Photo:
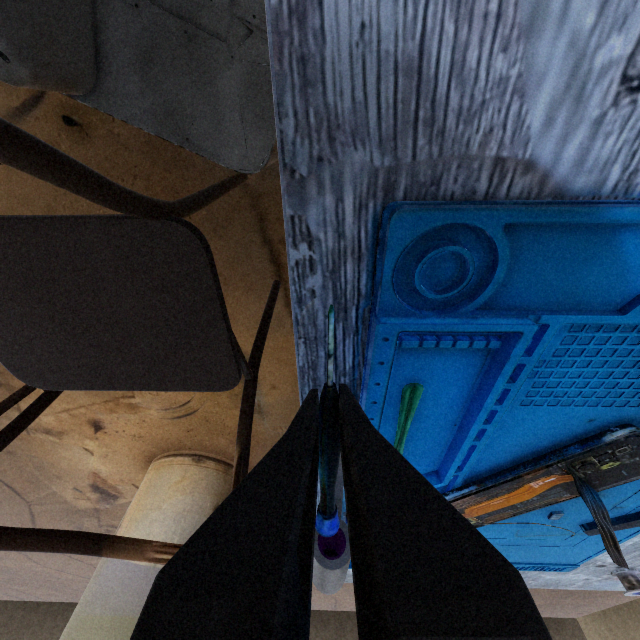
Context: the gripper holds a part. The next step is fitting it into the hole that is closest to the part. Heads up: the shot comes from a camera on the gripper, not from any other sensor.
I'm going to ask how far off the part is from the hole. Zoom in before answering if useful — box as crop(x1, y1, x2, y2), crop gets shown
crop(250, 460, 380, 590)
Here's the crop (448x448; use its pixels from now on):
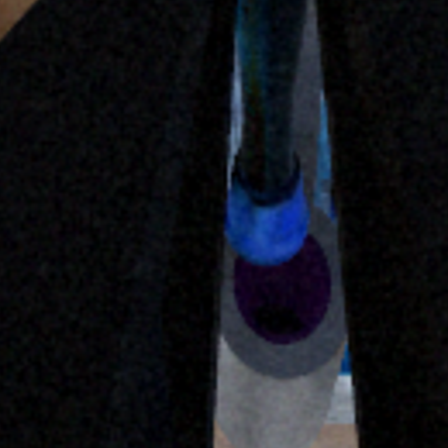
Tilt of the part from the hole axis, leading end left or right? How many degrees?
3 degrees right
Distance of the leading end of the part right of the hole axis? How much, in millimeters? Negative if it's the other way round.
-3.4
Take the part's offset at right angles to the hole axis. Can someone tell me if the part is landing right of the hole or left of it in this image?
It's landing left of it.
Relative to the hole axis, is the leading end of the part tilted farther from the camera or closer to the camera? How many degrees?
14 degrees closer
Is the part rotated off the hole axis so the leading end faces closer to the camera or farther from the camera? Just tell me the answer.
Closer
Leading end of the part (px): (265, 222)
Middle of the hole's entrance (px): (281, 280)
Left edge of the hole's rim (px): (240, 271)
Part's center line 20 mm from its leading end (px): (267, 128)
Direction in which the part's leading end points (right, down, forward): [0.00, 0.93, 0.36]
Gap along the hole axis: 23.9 mm
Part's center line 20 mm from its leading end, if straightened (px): (269, 167)
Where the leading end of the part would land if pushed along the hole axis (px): (261, 276)
